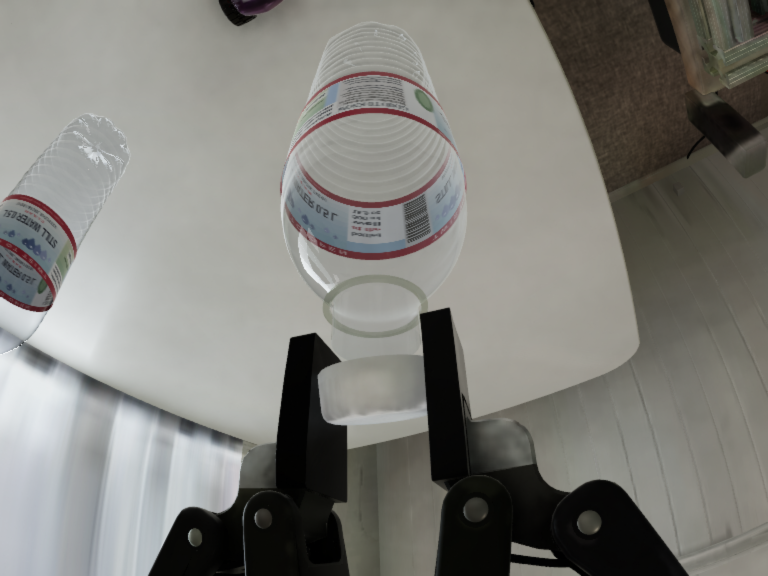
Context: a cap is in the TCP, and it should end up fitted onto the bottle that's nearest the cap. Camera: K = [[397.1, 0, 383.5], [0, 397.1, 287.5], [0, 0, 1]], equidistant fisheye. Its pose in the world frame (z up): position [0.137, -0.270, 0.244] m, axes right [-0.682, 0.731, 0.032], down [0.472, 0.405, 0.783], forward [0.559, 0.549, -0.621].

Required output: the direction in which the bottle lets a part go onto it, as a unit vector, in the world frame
[0.00, 0.00, -1.00]
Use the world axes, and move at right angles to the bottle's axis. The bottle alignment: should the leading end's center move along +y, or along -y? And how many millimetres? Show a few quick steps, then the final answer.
Move right ≈ -0.1 mm, along [-0.68, 0.73, 0.00]
Move to the far side ≈ -0.1 mm, along [0.73, 0.68, 0.00]
y: -0.1 × 0.73 + -0.1 × 0.68 = -0.1 mm
Answer: -y, 0.1 mm
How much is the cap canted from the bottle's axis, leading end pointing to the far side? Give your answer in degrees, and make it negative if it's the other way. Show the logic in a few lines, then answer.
If it were straight, the cap would be seen about 63° from end-on
It's seen about 78° from end-on
Its tail end leans 78 - 63 = 15° to the far side, so its leading end points to the near side
Answer: -15
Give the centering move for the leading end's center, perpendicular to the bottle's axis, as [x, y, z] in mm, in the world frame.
[0.0, -0.1, 0.0]
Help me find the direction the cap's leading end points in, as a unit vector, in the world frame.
[-0.12, -0.22, -0.97]
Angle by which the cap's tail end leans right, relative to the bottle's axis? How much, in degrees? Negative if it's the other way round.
5
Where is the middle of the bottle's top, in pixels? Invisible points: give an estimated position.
[376, 344]
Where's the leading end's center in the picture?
[377, 370]
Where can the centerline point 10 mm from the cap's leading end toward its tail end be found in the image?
[381, 411]
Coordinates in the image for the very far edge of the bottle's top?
[376, 365]
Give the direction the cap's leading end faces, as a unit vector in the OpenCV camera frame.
[-0.11, -0.91, 0.41]
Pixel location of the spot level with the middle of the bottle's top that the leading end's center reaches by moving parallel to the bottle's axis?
[376, 344]
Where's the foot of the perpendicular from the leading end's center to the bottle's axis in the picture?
[377, 370]
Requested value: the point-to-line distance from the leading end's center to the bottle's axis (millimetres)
0.1 mm
